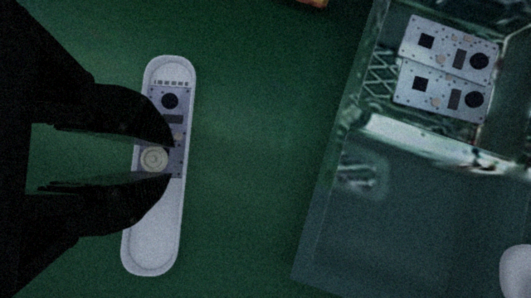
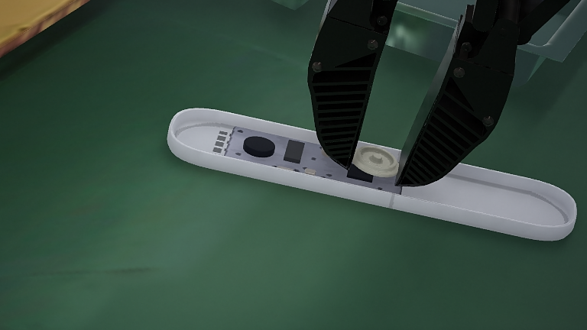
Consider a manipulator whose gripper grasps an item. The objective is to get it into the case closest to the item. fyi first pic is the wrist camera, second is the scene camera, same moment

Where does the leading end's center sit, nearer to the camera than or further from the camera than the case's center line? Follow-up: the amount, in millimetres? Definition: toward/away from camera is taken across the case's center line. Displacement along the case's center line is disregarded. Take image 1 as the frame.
further, 2.0 mm
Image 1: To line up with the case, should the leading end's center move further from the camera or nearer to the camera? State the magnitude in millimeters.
nearer, 2.0 mm
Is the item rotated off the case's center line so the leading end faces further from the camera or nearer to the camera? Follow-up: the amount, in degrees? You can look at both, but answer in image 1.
0°
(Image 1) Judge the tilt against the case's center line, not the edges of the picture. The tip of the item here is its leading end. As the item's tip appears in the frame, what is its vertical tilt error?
Tip tilted up
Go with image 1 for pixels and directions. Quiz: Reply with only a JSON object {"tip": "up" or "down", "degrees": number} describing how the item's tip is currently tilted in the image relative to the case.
{"tip": "up", "degrees": 6}
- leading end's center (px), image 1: [154, 159]
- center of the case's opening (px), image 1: [159, 159]
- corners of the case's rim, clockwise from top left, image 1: [148, 56], [194, 59], [171, 274], [119, 271]
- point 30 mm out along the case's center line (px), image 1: [139, 154]
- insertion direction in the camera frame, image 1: [-0.01, 0.14, 0.99]
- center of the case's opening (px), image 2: [373, 167]
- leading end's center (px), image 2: [374, 163]
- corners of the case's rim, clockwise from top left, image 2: [183, 104], [571, 189], [571, 232], [167, 144]
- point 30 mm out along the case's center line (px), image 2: [389, 94]
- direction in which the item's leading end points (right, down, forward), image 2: [-0.27, 0.83, 0.48]
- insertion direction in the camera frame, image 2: [-0.18, 0.87, 0.46]
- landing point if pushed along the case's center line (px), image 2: [373, 169]
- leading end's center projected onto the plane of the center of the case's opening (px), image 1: [156, 159]
